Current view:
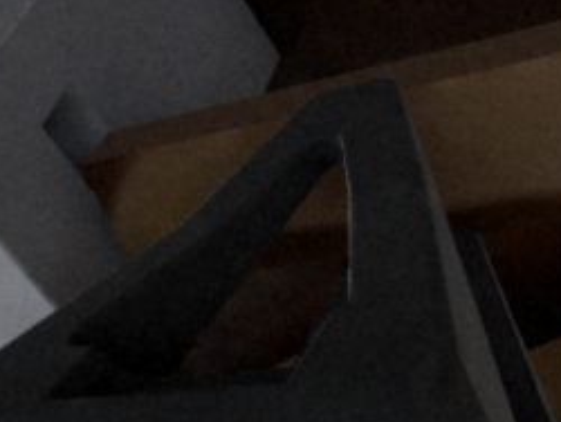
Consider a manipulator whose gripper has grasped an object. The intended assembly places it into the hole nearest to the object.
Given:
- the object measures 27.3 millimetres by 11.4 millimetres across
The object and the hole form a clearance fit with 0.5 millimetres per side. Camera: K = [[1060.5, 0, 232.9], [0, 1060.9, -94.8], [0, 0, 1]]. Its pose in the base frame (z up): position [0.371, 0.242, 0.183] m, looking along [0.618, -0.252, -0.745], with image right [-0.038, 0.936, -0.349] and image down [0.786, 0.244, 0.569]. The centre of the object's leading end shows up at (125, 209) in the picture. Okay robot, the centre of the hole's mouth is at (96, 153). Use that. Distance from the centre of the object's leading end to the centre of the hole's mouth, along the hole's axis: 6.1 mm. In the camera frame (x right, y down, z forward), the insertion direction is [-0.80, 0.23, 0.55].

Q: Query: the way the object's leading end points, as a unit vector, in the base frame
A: [0.54, -0.83, 0.12]

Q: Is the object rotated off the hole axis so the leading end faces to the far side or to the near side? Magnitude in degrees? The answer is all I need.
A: Near side, 5°

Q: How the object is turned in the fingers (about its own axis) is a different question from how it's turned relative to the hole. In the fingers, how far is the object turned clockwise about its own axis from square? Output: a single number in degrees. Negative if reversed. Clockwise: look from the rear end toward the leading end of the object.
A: 12

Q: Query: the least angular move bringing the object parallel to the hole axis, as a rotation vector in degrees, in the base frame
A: [6, 4, 0]

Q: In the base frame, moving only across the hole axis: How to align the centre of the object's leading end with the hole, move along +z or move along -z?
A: -z

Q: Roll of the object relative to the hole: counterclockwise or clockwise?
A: Clockwise

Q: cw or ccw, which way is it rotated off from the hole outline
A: cw
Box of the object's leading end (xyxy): [80, 132, 168, 288]
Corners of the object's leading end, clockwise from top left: (108, 132), (168, 250), (143, 288), (80, 164)
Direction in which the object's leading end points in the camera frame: [-0.84, 0.29, 0.45]
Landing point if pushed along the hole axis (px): (102, 211)
